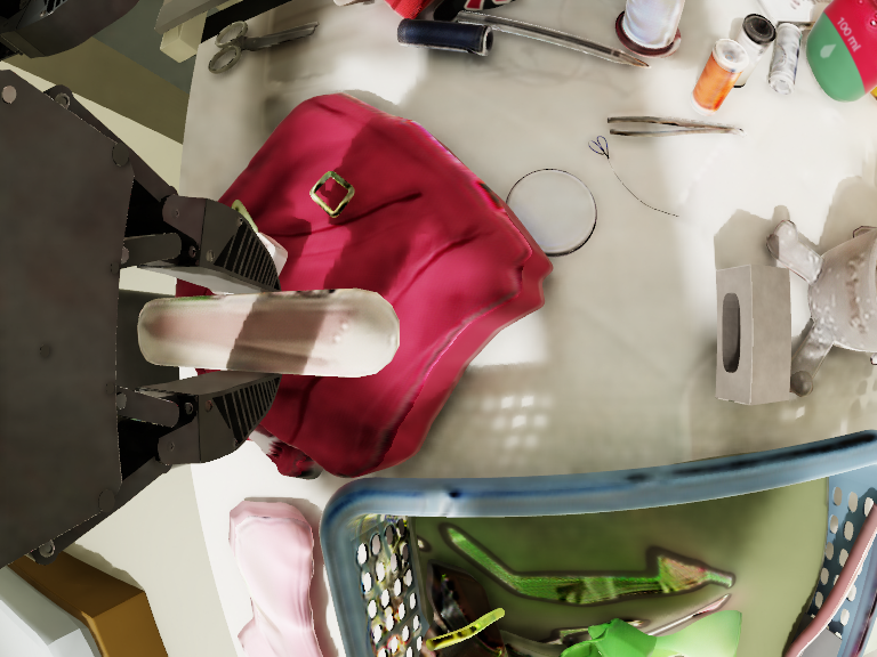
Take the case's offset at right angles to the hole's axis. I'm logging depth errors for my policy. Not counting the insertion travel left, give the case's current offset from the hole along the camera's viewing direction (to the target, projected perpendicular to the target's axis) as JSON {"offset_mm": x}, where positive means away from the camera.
{"offset_mm": 2.2}
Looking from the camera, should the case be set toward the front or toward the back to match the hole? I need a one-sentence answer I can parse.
It should be set toward the front.
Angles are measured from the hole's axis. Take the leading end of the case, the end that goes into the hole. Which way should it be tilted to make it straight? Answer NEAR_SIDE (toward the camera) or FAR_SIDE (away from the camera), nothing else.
FAR_SIDE
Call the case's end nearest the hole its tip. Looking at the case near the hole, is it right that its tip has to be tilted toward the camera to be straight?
No
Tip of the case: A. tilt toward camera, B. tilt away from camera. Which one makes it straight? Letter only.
B
